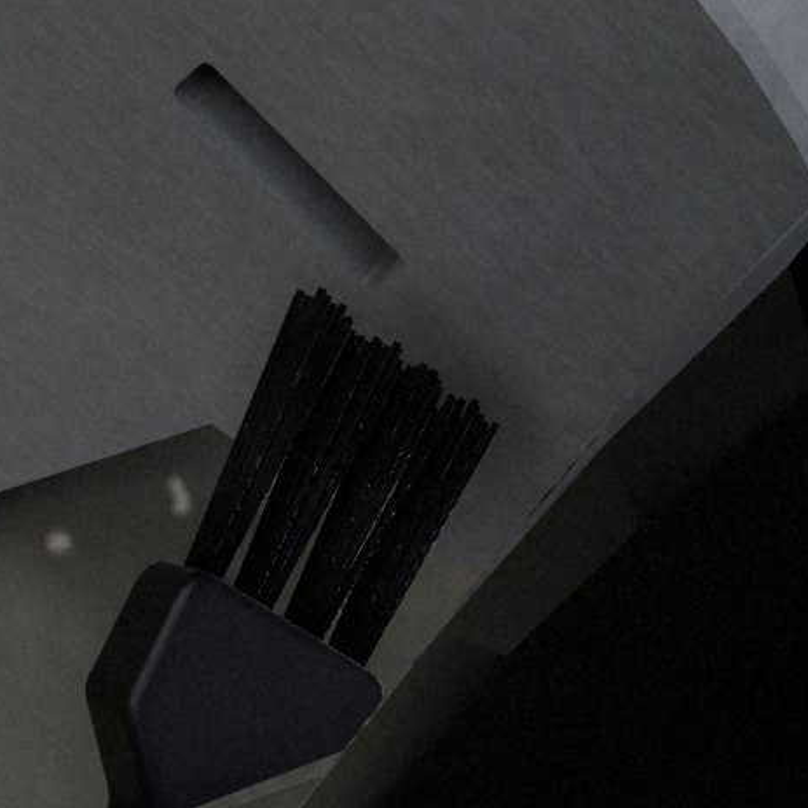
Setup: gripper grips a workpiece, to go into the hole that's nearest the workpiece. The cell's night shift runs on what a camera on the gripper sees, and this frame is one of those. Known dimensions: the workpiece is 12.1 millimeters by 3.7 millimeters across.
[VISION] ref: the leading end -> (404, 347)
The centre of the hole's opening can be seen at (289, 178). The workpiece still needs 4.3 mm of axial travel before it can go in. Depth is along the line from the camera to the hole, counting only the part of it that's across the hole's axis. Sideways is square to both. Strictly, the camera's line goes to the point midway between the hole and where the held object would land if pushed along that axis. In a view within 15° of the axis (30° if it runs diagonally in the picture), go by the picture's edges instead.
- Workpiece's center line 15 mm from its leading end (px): (251, 667)
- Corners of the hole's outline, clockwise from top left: (169, 91), (205, 58), (412, 266), (368, 290)
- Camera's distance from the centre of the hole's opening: 9.2 cm
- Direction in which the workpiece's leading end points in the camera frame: [0.42, -0.87, 0.25]
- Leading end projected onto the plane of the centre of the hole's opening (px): (459, 279)
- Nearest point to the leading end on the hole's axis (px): (232, 242)
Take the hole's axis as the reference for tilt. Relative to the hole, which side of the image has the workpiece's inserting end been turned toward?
Left
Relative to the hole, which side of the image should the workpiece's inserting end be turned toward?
Right
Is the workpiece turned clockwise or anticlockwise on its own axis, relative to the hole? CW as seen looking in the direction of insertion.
Clockwise
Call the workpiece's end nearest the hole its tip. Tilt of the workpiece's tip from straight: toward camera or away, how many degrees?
Toward, 10.7°
